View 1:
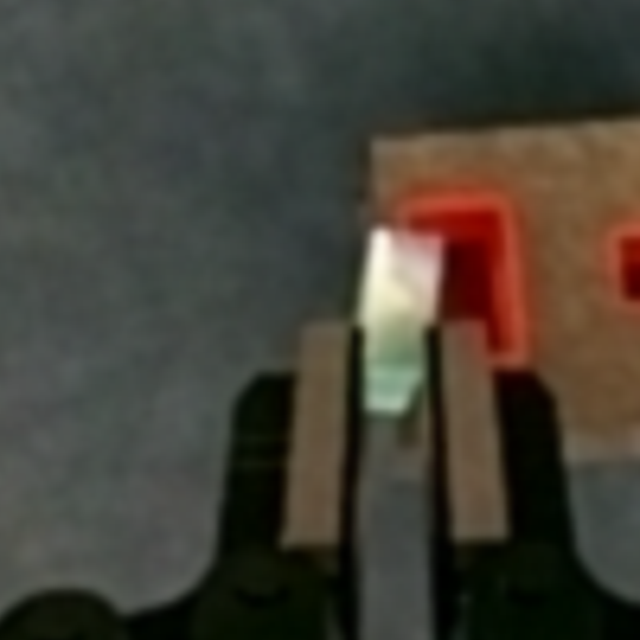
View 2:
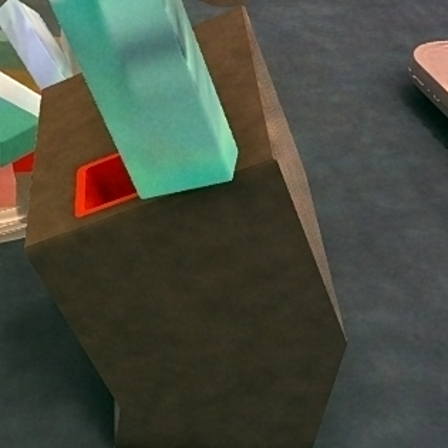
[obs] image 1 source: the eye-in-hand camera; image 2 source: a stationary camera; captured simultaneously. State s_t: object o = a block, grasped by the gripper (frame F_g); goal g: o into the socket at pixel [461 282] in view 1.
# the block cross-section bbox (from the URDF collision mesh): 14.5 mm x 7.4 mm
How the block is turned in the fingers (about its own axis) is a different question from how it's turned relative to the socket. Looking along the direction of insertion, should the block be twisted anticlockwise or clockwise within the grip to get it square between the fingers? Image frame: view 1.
anticlockwise
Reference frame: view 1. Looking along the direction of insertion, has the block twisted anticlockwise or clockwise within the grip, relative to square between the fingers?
clockwise
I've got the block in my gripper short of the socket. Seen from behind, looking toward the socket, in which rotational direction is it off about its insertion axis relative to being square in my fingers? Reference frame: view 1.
Clockwise
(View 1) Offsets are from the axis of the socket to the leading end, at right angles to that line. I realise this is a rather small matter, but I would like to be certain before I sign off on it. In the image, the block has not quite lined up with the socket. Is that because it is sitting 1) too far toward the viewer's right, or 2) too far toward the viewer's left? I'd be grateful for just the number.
2
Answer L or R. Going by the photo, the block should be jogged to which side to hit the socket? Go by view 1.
R
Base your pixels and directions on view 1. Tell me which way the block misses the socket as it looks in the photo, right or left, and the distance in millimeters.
Left, 11 millimeters
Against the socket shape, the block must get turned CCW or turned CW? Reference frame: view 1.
CCW
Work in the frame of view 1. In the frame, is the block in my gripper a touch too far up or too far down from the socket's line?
down
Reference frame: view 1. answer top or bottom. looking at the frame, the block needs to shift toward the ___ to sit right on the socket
top
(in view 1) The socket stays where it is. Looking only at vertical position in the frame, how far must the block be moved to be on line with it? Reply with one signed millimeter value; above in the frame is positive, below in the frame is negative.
+10 mm
